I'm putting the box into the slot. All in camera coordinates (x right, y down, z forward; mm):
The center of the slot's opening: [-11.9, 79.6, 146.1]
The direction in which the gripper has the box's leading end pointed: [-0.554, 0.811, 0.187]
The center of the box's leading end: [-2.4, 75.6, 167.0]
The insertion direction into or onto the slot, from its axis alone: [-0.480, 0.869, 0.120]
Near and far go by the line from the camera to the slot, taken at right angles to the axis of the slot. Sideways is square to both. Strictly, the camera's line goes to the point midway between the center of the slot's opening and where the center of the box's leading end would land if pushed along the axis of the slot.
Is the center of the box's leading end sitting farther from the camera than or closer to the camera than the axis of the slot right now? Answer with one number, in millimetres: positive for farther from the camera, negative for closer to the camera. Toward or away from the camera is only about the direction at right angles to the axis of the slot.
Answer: 22.6
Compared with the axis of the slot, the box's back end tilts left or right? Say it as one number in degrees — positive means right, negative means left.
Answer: 6
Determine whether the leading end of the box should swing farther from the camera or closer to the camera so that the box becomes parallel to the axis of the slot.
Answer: closer
